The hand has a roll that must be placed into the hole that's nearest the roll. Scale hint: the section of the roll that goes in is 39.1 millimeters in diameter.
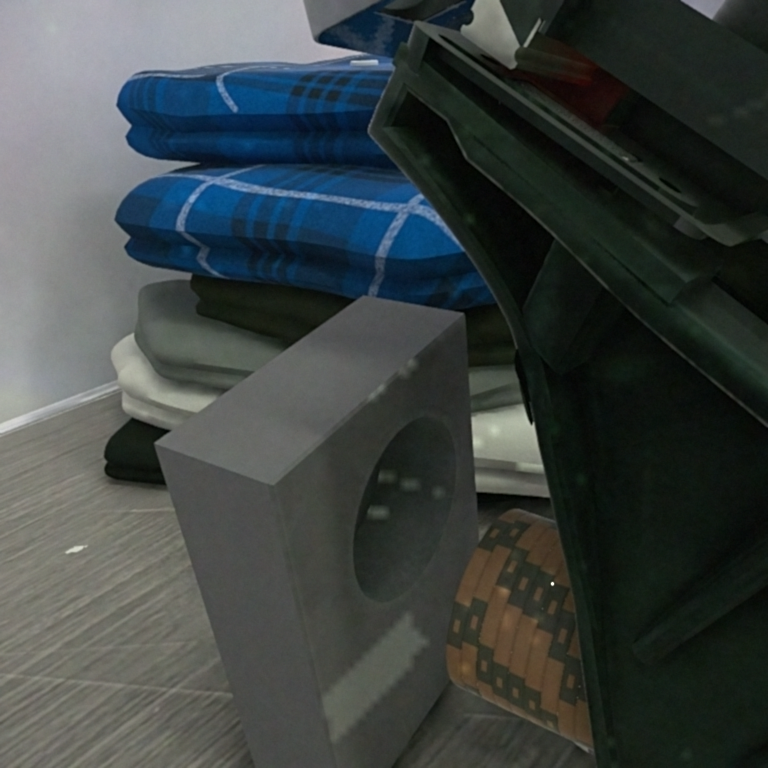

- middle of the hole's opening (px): (409, 509)
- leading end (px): (491, 596)
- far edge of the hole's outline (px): (446, 525)
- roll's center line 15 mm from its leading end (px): (557, 623)
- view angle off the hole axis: 62.9°
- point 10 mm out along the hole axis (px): (448, 522)
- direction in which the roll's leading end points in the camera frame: [-0.82, -0.22, 0.52]
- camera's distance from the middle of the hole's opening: 17.9 cm
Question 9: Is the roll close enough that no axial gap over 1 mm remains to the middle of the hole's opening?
no
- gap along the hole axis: 22 mm
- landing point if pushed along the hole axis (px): (405, 563)
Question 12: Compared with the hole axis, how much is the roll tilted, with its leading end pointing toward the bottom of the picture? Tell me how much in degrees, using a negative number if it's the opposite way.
-1.0
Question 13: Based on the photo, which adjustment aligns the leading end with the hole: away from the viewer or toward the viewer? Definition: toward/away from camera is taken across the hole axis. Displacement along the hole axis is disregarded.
toward
